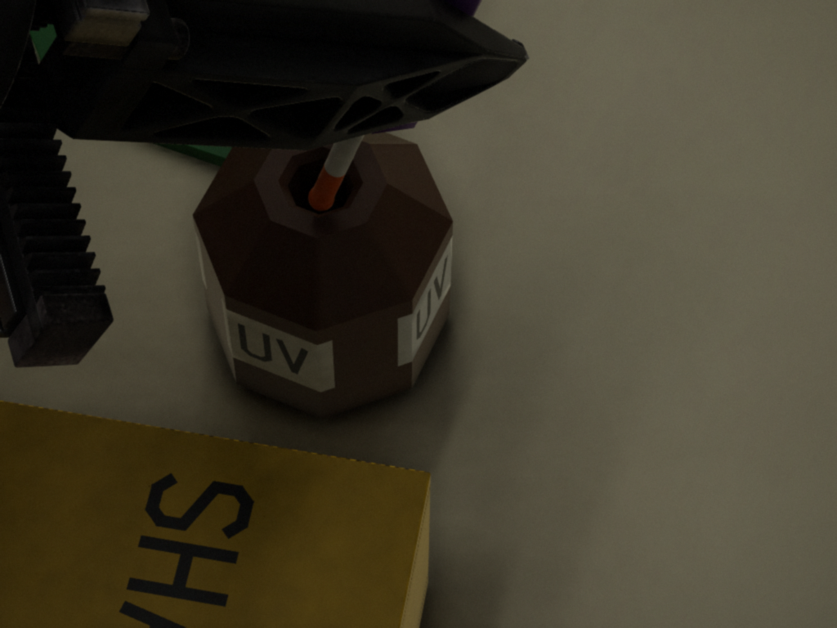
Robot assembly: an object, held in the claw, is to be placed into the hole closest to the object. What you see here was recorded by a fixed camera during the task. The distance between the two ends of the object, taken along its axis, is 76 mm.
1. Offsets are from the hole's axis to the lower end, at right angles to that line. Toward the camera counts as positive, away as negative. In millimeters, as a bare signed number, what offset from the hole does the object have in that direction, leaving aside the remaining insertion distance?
6.4
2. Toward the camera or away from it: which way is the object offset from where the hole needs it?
Toward
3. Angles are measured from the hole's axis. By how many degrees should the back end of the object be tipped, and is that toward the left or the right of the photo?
16.5°, toward the left.
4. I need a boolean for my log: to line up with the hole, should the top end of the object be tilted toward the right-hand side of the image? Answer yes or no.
no
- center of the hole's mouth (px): [320, 181]
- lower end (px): [318, 204]
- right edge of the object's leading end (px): [329, 206]
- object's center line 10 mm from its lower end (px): [332, 173]
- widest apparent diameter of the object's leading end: 25 px
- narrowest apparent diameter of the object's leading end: 20 px
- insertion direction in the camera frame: [-0.01, 0.50, 0.87]
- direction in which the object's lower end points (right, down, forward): [-0.29, 0.49, 0.82]
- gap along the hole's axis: 2.5 mm
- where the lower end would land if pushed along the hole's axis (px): [318, 212]
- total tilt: 16.5 deg
